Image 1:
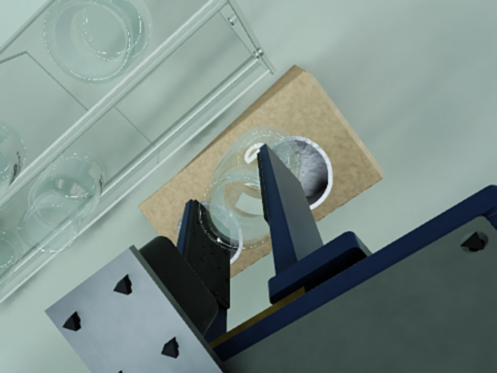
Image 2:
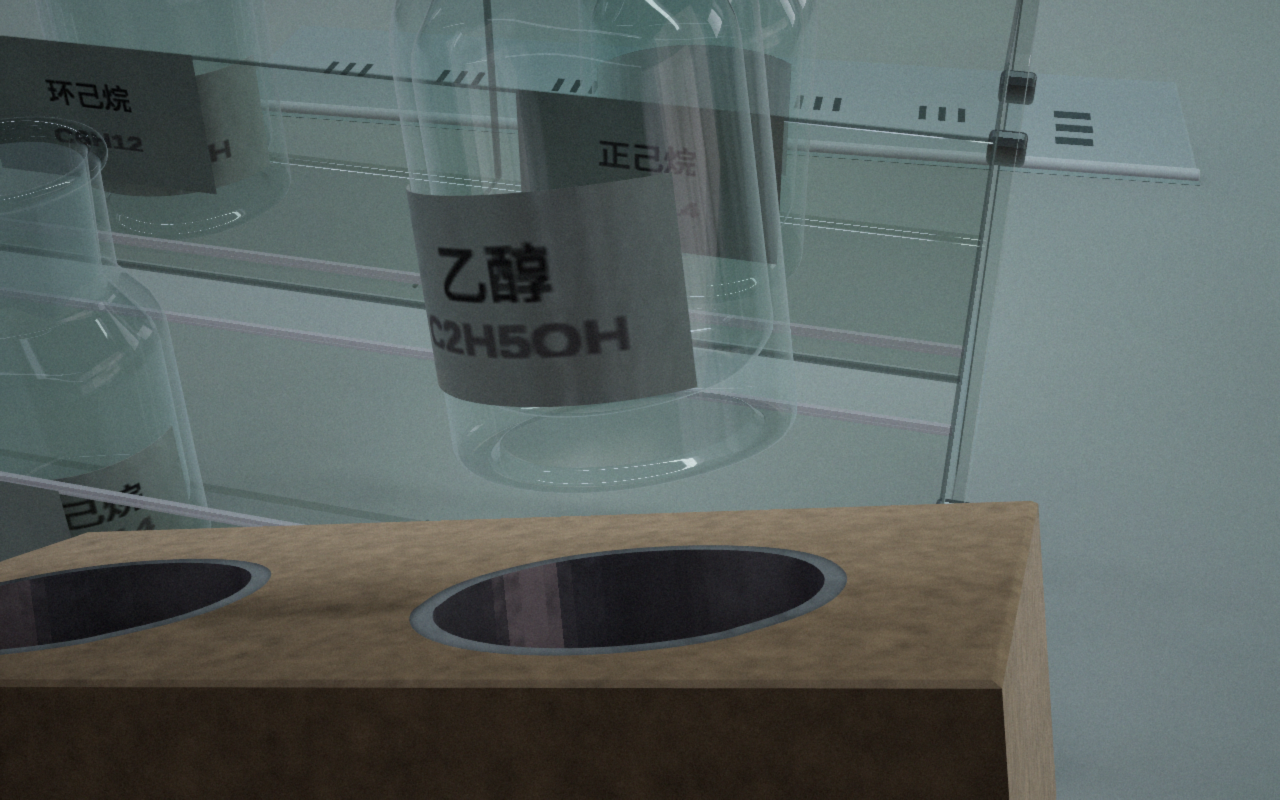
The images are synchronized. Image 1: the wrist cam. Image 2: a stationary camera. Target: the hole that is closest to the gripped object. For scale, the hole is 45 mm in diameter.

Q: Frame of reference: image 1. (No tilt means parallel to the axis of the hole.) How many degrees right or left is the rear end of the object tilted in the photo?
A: 6° right.
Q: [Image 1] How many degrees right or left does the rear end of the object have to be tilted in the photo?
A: 6° left.
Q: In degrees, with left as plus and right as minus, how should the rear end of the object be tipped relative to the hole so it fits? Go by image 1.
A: +6°
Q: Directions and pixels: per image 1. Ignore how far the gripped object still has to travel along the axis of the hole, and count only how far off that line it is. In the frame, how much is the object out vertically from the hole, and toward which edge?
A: 11.4 mm, toward the top edge
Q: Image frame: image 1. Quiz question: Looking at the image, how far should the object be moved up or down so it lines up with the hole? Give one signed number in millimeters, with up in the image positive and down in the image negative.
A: -11.4 mm
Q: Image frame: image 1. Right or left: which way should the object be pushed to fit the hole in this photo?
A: It should be pushed to the right.
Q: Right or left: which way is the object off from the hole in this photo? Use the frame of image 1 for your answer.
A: It's off to the left.
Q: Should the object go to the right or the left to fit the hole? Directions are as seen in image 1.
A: It should go to the right.
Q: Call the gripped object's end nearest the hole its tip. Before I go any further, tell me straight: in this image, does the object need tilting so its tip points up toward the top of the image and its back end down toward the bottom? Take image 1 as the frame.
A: No
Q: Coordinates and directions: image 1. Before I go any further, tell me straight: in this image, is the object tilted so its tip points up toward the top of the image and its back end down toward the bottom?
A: Yes
